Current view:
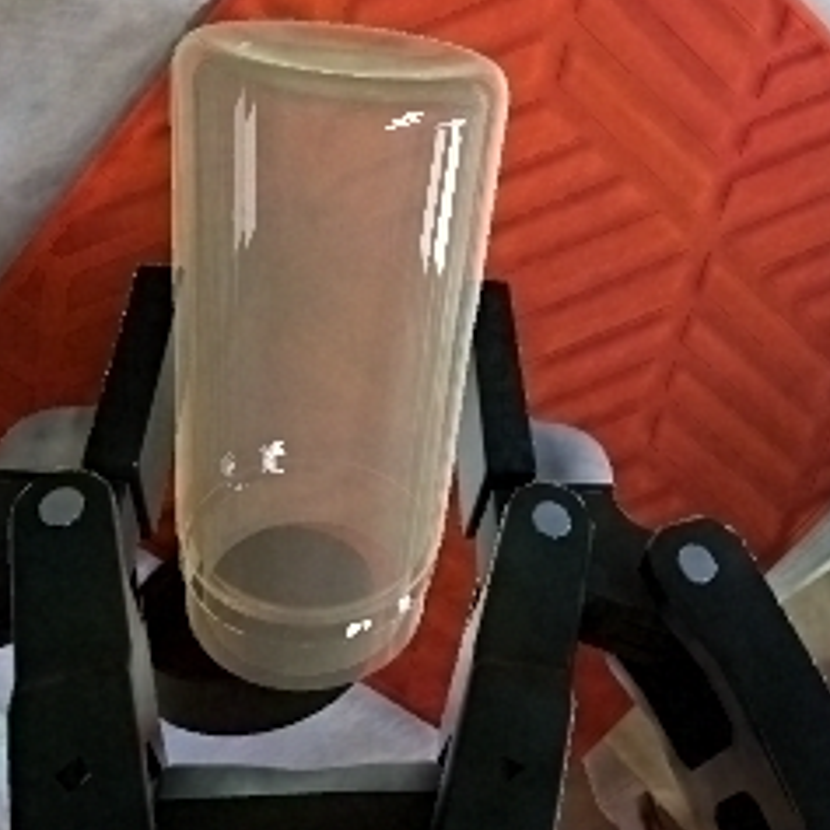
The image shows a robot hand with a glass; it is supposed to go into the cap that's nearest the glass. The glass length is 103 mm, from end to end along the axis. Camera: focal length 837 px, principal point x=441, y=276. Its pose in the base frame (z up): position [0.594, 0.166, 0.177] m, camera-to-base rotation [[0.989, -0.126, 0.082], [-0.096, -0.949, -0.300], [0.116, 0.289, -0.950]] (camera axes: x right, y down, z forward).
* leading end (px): x=308, y=590
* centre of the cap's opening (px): x=253, y=593
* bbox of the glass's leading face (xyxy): [187, 512, 423, 691]
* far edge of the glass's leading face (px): x=300, y=512
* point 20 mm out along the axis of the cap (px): x=246, y=508
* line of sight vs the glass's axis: 45 degrees
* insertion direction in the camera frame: [0.01, 0.96, 0.29]
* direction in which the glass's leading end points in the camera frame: [-0.12, 0.90, 0.41]
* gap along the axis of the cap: 7.4 mm
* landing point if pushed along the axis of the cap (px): x=310, y=622
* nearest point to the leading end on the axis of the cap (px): x=250, y=562

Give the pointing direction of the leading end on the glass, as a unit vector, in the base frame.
[-0.20, -0.97, -0.14]

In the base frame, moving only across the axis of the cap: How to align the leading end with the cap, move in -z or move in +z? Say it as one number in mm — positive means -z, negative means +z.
10.3

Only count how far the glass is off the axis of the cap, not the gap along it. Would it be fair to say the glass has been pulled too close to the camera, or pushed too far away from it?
pulled

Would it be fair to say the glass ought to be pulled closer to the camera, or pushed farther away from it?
pushed

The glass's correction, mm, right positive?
-10.6 mm

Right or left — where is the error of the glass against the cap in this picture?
Right

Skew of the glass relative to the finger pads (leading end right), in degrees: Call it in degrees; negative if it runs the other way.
0

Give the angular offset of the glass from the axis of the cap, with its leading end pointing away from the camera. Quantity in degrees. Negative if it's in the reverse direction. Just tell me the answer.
9

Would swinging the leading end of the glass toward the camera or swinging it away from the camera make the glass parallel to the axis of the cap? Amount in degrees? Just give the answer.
9 degrees toward
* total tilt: 11 degrees
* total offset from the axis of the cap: 15.7 mm
